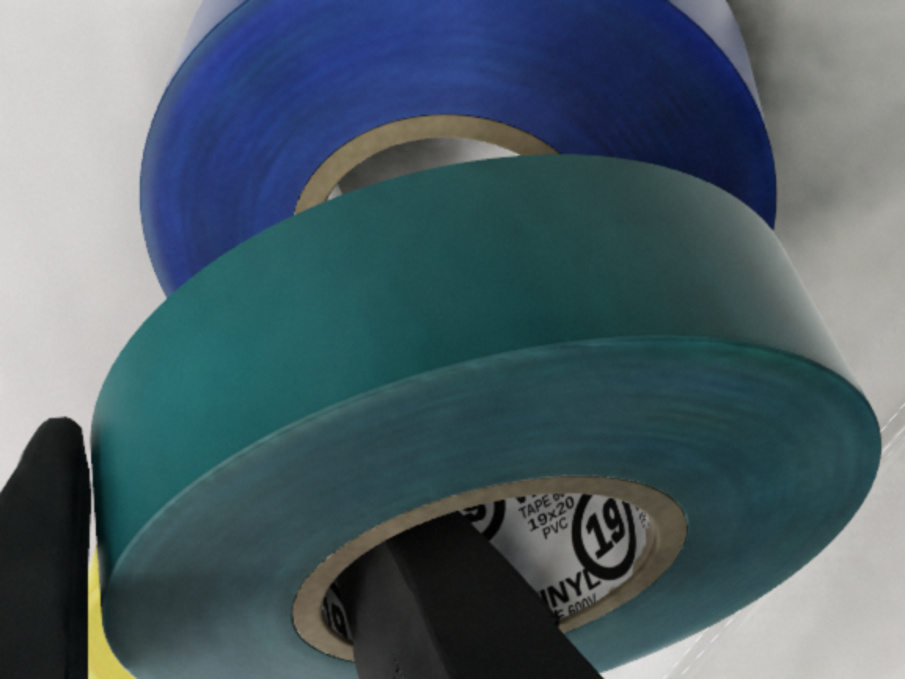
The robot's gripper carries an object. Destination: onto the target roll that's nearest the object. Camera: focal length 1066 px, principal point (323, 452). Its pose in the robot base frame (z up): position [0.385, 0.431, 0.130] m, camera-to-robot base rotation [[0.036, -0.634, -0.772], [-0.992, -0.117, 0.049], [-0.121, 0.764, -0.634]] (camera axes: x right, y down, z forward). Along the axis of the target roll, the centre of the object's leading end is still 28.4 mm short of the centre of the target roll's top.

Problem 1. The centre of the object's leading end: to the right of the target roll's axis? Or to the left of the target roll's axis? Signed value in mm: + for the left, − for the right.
-1.3

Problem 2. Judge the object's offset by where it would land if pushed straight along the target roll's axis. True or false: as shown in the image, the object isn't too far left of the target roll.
True
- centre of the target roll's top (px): (444, 253)

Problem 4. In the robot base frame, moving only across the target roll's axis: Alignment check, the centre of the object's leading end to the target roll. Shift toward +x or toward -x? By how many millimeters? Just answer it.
0.8 mm -x

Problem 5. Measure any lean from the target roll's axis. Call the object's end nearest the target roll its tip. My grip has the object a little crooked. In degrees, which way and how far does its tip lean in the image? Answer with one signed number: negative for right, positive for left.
16°

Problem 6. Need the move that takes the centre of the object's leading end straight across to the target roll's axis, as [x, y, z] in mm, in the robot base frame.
[-0.8, 1.2, 0.0]

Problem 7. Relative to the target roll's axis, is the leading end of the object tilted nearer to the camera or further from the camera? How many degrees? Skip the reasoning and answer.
8 degrees nearer
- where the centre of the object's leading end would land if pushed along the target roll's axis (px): (455, 249)
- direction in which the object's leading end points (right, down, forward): [-0.17, -0.83, 0.53]
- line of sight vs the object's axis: 58 degrees
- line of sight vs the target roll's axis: 39 degrees
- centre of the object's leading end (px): (443, 424)

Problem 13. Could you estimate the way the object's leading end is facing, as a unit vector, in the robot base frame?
[0.11, 0.29, -0.95]
